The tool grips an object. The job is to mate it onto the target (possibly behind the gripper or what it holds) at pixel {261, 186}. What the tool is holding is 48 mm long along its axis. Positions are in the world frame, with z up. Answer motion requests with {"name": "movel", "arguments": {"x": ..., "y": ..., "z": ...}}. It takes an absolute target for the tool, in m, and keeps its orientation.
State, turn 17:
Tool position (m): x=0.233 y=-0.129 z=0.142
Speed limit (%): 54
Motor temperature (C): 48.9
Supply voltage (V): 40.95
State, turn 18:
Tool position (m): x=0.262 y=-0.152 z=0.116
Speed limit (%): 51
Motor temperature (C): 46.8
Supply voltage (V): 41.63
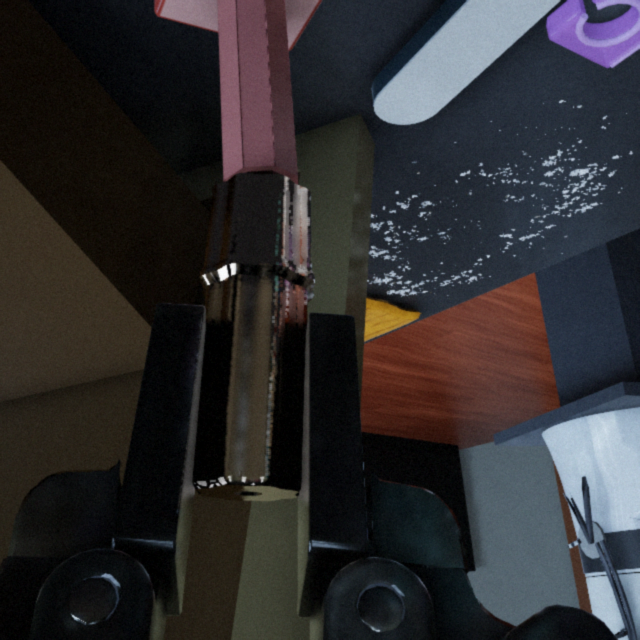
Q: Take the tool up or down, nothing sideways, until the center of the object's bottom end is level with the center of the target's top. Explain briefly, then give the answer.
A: Now at x=0.262 y=-0.152 z=0.116
Move by x=0.000 y=0.000 z=-0.005
x: 0.262 + 0.000 = 0.262
y: -0.152 + 0.000 = -0.152
z: 0.116 - 0.005 = 0.111
=> {"name": "movel", "arguments": {"x": 0.262, "y": -0.152, "z": 0.111}}
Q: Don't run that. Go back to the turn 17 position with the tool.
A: {"name": "movel", "arguments": {"x": 0.233, "y": -0.129, "z": 0.142}}
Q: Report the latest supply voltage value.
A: 41.63 V
